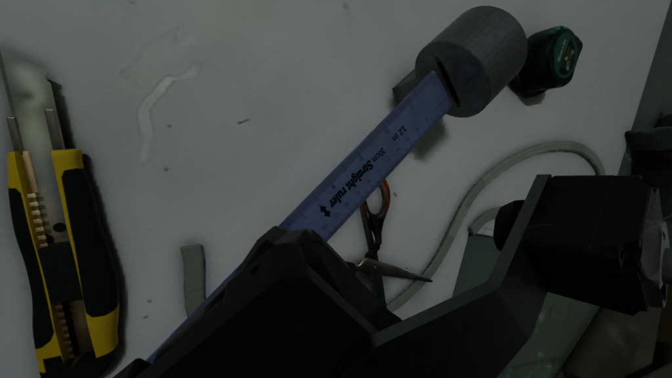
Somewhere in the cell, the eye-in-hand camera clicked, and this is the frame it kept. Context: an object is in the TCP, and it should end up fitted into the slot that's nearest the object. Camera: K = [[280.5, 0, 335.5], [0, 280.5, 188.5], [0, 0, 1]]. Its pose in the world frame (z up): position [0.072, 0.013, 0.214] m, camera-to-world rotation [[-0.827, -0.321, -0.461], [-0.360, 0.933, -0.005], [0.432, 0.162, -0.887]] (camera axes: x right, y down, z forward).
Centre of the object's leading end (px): [443, 87]
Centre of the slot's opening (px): [448, 83]
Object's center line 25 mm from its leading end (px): [421, 111]
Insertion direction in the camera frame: [0.71, -0.67, 0.22]
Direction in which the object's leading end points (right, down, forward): [0.68, -0.71, 0.19]
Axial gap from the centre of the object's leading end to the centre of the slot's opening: 4.3 mm
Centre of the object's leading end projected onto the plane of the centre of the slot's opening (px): [447, 84]
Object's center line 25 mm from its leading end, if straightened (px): [421, 109]

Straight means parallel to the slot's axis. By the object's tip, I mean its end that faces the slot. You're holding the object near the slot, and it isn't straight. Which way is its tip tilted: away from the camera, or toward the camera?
toward

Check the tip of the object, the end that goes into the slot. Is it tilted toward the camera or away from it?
Toward the camera

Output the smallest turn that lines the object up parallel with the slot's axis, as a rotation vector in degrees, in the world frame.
[0, 0, -3]

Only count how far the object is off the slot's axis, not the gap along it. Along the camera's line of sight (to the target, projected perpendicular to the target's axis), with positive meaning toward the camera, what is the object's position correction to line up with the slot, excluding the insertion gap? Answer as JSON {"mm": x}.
{"mm": 1.5}

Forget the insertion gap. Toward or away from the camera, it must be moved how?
Toward the camera

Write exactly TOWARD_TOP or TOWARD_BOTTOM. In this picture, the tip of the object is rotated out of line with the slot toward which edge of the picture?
TOWARD_TOP

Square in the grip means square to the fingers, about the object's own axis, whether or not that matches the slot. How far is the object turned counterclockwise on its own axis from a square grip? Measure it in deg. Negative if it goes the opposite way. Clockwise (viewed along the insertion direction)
1

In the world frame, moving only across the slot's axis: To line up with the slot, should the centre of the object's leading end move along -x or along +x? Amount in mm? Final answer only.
+x, 0.6 mm

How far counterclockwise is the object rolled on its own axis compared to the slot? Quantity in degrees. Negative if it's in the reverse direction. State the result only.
1
